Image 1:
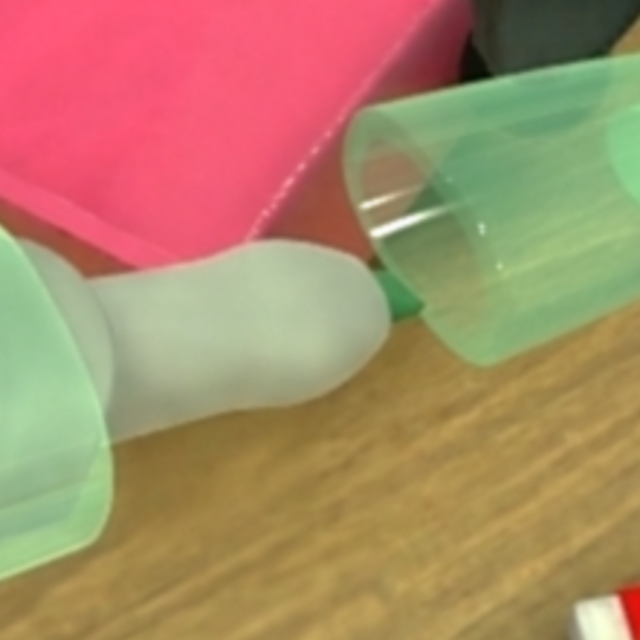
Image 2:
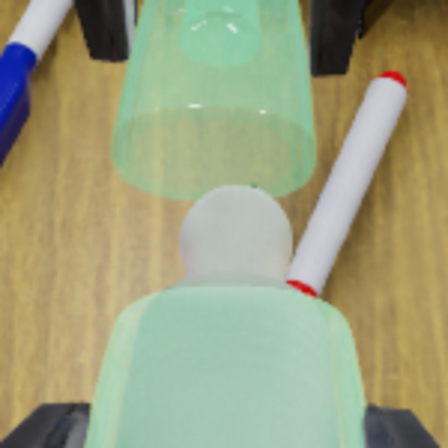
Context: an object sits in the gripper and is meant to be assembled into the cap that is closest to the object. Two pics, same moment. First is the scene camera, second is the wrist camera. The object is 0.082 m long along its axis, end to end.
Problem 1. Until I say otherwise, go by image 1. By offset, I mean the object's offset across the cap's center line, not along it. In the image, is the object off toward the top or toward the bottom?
Bottom
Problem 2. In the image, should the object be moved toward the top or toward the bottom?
Top
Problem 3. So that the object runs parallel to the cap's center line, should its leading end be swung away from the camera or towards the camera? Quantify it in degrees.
9° towards
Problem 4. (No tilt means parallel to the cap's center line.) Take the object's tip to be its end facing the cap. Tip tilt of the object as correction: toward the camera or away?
As correction, the tip should be tilted 9° toward the camera.
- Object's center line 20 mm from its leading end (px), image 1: [202, 337]
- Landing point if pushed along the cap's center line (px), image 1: [431, 285]
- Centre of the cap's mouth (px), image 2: [214, 156]
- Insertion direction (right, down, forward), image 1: [0.84, -0.24, 0.49]
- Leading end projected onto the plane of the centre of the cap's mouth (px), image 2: [239, 176]
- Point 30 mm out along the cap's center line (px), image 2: [204, 330]
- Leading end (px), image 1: [412, 291]
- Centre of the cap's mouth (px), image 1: [420, 234]
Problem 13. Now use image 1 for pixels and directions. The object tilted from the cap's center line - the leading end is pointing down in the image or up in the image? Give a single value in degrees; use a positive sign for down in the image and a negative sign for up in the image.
5
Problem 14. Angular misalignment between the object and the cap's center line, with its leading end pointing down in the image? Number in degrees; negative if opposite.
5
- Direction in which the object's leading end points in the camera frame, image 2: [-0.04, -0.57, 0.82]
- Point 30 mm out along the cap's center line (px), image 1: [77, 344]
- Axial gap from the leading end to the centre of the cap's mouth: 0.19 cm
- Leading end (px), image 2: [238, 186]
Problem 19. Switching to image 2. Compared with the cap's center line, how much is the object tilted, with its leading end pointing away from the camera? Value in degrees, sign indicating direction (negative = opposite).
10
